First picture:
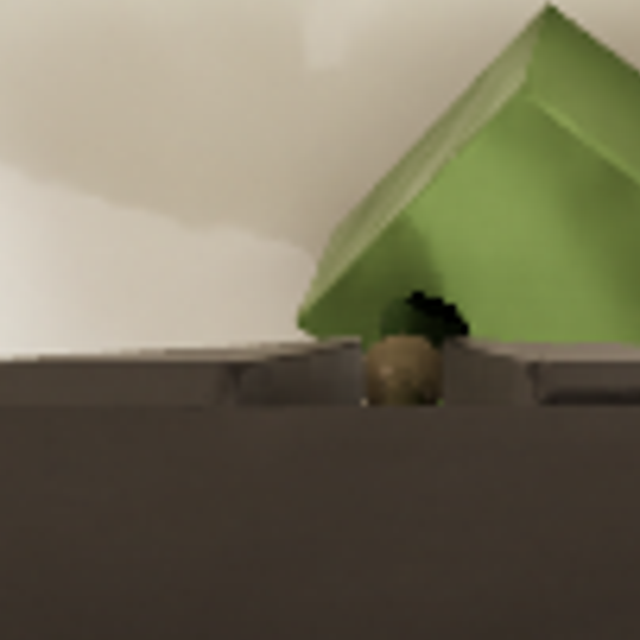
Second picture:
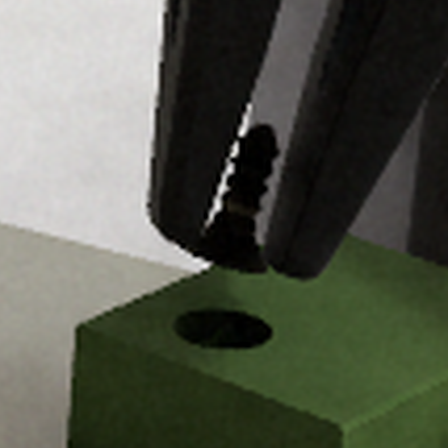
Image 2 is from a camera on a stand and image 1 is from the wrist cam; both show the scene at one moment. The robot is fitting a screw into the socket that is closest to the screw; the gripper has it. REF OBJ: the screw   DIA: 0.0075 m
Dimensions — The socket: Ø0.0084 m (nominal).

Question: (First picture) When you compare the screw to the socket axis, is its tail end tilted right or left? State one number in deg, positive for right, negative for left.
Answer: 8

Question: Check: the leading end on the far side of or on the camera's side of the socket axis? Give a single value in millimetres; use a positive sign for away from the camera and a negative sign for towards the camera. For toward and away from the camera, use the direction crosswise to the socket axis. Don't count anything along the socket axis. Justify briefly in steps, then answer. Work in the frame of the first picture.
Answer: The first picture: leading end at x=403, y=374, socket at x=424, y=333
The second picture: leading end at x=221, y=262, socket at x=222, y=329
Let g be the gap along the axis, d the offset away from the first picture's camera, and s the offset to the right in the first picture
s ≈ -0.6 mm
In the first picture it looks 3.9 mm out along the axis: 0.66 g + 0.76 d = 3.9
In the second picture it looks 5.5 mm out along the axis: 0.92 g - 0.39 d - 0.09 s = 5.5
Solving: g = 5.9 mm, d = 0.0 mm
Answer: 0.0

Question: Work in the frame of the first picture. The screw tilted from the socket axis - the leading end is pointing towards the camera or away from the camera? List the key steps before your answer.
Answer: Leading end at x=403, y=374
10 mm back along its center line: x=403, y=431
If it were straight, that would be at x=376, y=456
The difference has a component of 28.0 px towards the camera
At about 9.27 px/mm, that's 28.0 / 9.27 = 3.0 mm
Its tail end leans asin(3.0 / 10) = 17° that way, so its leading end points away from the camera
Answer: away
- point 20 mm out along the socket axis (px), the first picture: x=371, y=495
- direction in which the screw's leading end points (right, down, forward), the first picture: [0.01, -0.17, 0.99]
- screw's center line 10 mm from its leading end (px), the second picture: x=258, y=147
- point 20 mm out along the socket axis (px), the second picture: x=243, y=104
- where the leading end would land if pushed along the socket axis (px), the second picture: x=215, y=327
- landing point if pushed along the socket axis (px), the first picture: x=418, y=330

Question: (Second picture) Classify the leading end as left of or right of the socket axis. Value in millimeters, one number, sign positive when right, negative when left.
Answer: -0.6
